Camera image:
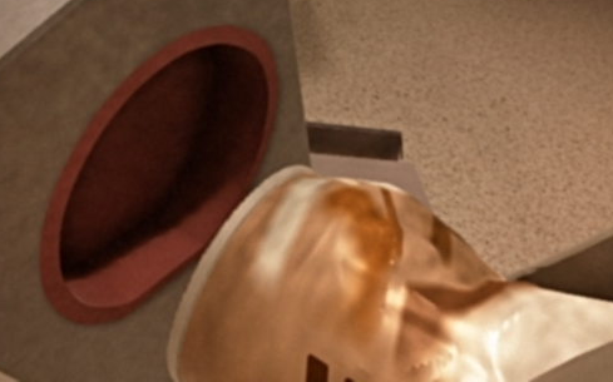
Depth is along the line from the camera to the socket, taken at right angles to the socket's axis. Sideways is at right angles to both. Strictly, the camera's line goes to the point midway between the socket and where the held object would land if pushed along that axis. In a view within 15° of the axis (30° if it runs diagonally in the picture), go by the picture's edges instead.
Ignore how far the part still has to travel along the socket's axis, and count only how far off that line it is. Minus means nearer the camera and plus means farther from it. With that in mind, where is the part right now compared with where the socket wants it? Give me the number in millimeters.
+14 mm
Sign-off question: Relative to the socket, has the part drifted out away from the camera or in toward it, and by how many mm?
Out away from the camera, 14 mm
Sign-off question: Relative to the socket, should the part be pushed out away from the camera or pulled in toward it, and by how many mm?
In toward the camera, 14 mm
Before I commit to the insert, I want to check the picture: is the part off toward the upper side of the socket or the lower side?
It's off toward the lower side in the picture.
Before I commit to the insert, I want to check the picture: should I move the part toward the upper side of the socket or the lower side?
Move it toward the upper side in the picture.
